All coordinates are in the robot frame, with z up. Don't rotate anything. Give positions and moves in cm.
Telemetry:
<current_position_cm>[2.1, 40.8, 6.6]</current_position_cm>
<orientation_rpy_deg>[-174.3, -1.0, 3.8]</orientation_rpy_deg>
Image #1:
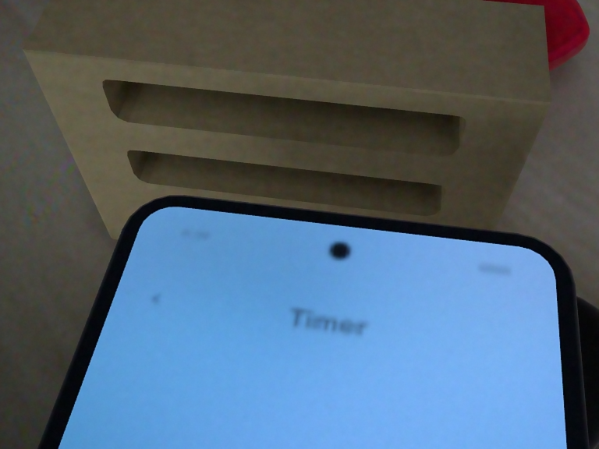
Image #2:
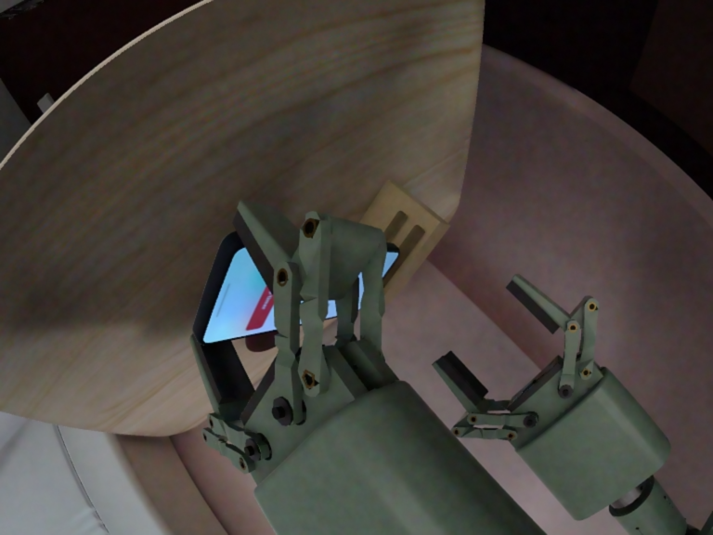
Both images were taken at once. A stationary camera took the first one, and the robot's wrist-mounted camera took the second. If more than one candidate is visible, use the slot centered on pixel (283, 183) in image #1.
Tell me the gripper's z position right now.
6.6
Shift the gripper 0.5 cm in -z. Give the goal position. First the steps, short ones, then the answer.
Now at [2.1, 40.8, 6.6]
Move by [0.0, 0.0, -0.5]
x: 2.1 + 0.0 = 2.1
y: 40.8 + 0.0 = 40.8
z: 6.6 - 0.5 = 6.1
So: [2.1, 40.8, 6.1]
